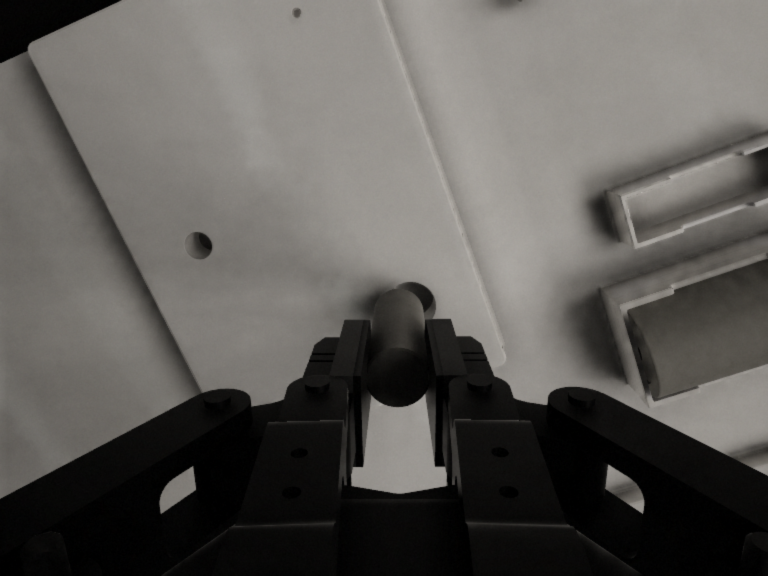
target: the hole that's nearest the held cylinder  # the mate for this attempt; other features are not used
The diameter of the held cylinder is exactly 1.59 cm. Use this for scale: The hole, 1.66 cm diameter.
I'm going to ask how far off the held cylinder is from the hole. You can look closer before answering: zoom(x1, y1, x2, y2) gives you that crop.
zoom(330, 260, 470, 400)
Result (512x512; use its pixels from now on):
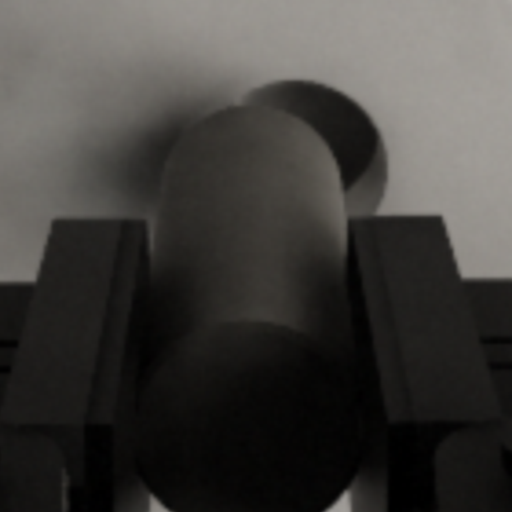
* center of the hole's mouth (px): (293, 170)
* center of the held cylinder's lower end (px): (251, 189)
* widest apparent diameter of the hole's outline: 184 px
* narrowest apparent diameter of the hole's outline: 173 px
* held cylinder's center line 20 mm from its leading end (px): (249, 272)
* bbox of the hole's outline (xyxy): [201, 81, 385, 256]
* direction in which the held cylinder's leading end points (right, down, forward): [0.03, -0.29, 0.96]
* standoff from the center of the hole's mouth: 6.4 mm
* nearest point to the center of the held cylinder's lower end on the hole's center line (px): (293, 192)
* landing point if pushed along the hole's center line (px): (252, 167)
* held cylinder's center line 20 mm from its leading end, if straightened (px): (247, 269)
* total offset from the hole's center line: 3.8 mm
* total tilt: 1°
